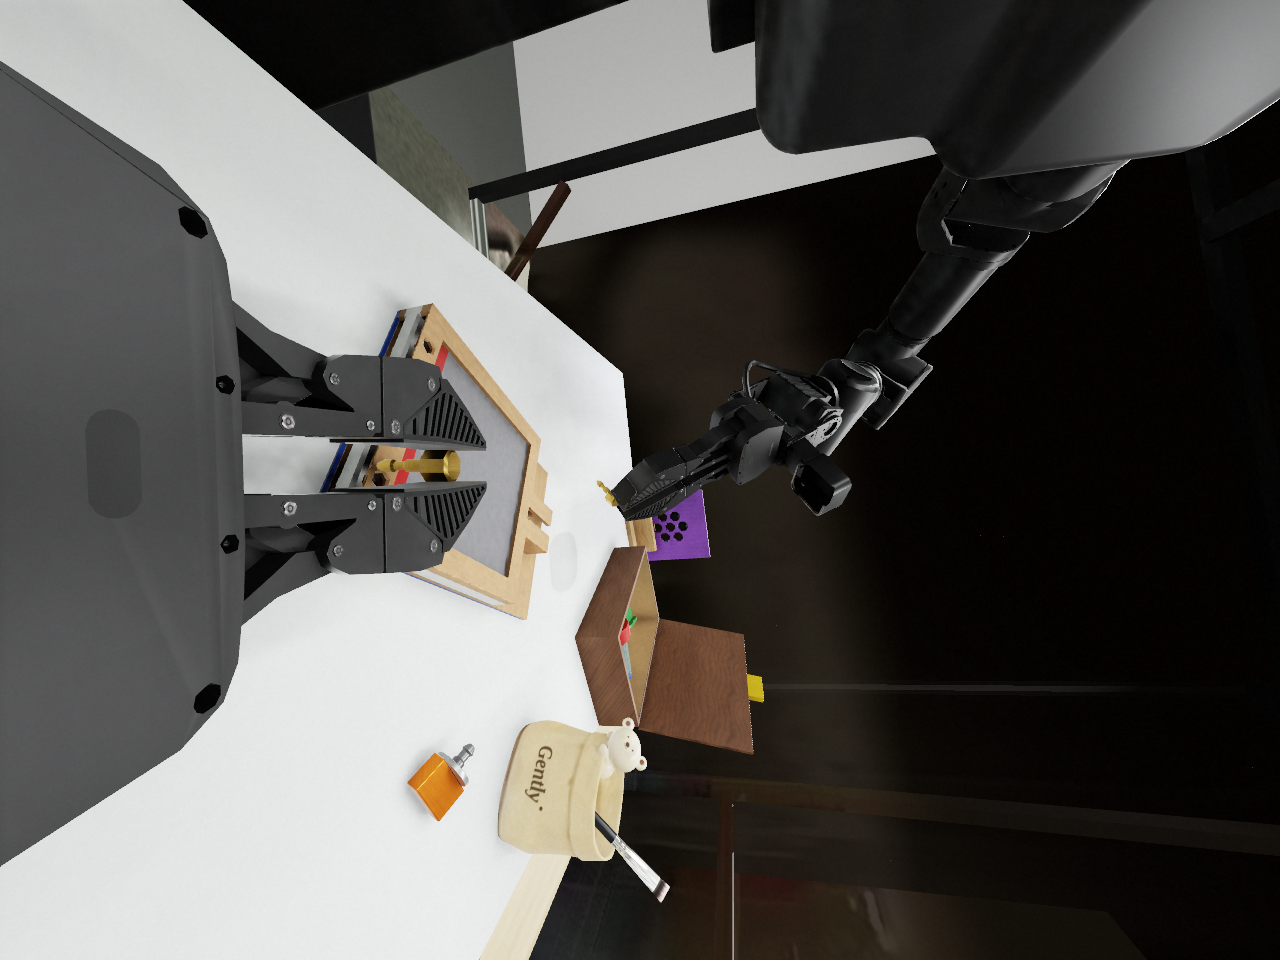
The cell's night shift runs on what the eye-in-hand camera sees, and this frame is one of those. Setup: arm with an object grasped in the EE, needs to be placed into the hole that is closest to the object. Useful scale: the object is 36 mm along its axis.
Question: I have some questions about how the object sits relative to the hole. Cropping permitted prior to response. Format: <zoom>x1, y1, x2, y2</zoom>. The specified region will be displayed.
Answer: <zoom>350, 410, 470, 530</zoom>
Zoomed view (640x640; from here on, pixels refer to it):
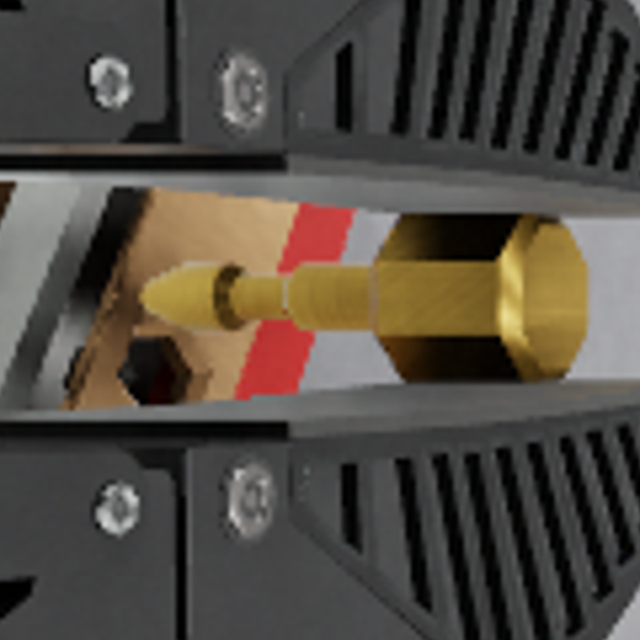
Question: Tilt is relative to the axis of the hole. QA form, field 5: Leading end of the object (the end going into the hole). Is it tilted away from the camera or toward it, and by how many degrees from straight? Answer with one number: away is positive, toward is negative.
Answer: -10°
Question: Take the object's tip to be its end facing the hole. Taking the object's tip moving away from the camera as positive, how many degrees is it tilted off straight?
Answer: -10°
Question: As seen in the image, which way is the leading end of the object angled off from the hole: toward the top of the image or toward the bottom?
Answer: top
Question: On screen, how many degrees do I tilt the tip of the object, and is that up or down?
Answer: 7°, down
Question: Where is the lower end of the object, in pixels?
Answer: (148, 297)
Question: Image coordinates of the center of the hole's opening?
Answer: (166, 374)
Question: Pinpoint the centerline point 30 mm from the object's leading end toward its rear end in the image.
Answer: (483, 298)
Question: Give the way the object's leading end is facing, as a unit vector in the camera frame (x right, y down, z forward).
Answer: [-1.00, 0.00, 0.03]
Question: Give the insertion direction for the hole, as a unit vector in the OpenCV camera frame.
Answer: [-0.97, 0.10, 0.22]
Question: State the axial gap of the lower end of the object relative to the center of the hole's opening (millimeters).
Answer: 1.1 mm
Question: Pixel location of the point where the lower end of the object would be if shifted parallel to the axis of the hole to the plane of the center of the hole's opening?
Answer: (138, 298)
